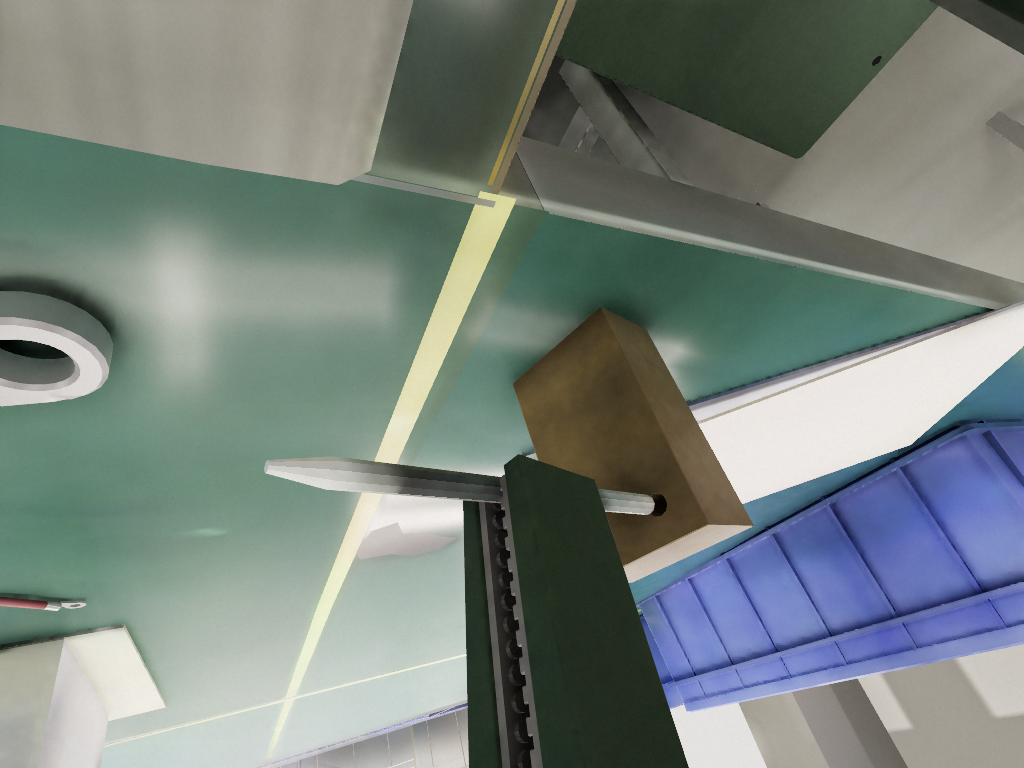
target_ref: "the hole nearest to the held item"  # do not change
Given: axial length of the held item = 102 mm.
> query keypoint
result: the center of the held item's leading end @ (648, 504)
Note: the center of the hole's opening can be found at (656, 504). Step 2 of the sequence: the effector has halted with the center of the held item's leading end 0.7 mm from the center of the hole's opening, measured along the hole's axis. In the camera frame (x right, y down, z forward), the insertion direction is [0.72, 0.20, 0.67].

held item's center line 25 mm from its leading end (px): (590, 499)
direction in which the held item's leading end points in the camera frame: [0.74, 0.21, 0.64]
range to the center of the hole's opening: 15.1 cm
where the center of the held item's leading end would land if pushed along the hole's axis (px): (649, 505)
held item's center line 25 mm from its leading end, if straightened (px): (593, 501)

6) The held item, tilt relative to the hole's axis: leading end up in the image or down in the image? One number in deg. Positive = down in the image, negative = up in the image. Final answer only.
+1

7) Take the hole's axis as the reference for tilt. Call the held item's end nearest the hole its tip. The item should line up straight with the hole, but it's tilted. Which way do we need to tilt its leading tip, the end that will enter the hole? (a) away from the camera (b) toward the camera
a

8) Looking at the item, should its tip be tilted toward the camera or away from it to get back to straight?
away

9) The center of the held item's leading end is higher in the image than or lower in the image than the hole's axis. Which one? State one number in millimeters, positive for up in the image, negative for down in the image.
-0.2

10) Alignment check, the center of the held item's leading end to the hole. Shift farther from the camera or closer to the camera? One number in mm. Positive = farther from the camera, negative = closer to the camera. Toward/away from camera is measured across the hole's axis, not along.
-2.2

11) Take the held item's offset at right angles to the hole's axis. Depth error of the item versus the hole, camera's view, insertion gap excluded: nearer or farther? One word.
farther
